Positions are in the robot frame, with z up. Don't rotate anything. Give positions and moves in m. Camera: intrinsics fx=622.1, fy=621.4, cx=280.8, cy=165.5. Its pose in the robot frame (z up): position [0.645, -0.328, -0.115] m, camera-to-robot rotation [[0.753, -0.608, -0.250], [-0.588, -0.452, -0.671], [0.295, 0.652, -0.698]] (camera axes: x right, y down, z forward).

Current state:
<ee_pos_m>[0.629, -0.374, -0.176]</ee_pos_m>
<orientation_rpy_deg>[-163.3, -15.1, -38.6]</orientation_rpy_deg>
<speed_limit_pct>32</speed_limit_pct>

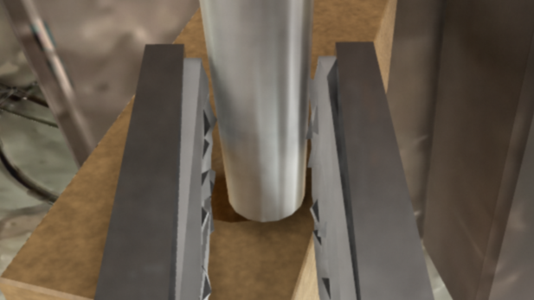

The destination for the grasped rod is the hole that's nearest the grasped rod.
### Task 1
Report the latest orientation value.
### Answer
[-163.3, -15.1, -38.6]

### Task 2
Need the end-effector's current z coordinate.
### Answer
-0.176

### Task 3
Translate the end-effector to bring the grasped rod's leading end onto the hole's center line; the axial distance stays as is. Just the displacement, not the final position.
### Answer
[-0.002, 0.002, -0.006]

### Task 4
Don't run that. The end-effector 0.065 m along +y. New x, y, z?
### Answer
[0.629, -0.309, -0.176]
